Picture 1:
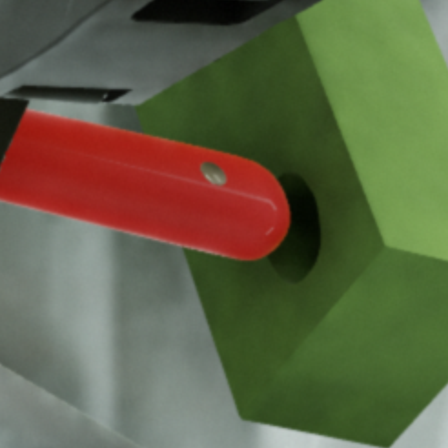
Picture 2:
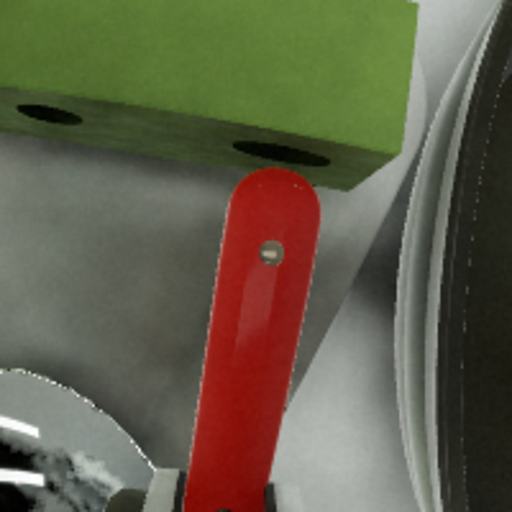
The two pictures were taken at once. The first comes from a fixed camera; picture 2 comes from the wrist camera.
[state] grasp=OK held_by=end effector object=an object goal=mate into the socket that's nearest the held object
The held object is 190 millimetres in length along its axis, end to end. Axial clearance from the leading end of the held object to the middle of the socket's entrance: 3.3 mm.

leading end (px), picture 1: (281, 217)
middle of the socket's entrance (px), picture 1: (291, 227)
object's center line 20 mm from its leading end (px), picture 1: (175, 192)
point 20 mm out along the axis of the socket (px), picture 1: (185, 202)
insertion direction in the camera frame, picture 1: [0.84, 0.17, 0.51]
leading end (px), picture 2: (282, 169)
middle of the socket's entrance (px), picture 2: (281, 154)
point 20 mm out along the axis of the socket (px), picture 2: (263, 256)
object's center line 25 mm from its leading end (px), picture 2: (259, 300)
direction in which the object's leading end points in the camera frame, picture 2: [0.17, -0.98, 0.02]
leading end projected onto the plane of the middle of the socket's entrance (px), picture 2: (285, 152)
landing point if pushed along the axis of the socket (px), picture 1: (298, 222)

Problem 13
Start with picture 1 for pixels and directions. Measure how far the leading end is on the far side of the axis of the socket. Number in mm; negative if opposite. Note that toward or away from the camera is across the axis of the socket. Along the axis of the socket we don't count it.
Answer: -1
